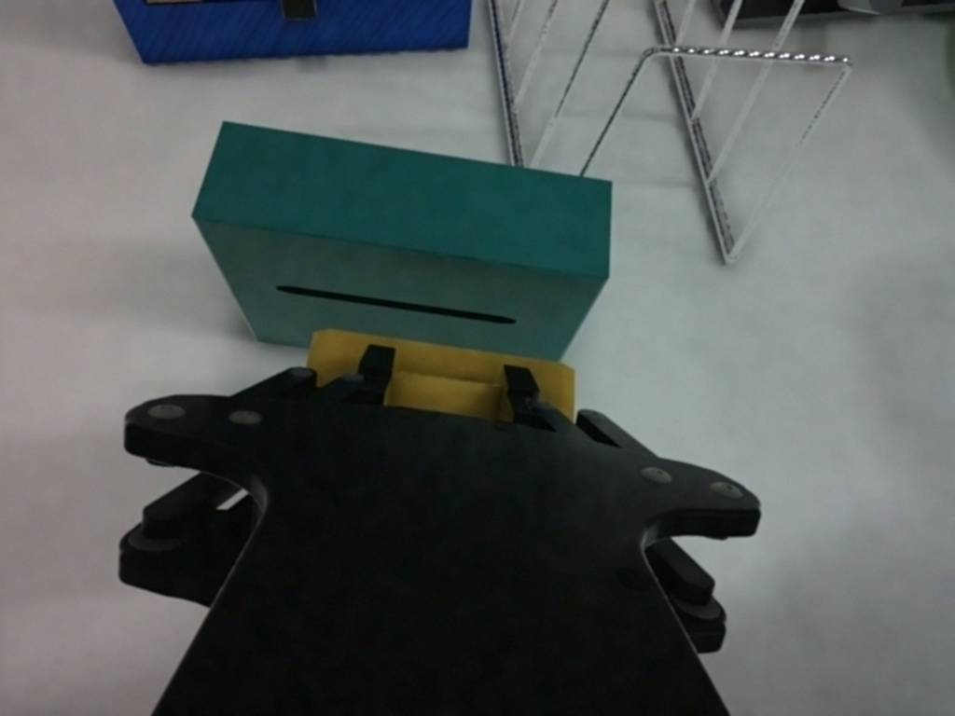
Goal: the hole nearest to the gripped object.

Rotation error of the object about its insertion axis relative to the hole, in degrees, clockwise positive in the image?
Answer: +2
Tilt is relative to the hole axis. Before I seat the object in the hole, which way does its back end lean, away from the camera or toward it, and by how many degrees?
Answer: Toward the camera, by 5 degrees.
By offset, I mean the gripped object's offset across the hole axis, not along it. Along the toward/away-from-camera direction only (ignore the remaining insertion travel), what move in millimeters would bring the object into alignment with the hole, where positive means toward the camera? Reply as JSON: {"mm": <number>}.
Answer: {"mm": -13.8}
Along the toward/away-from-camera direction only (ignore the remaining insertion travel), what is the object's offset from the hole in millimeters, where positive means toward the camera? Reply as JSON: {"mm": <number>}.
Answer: {"mm": 13.8}
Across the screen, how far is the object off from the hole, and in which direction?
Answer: 15.8 mm to the right
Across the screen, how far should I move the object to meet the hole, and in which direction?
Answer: 15.8 mm to the left
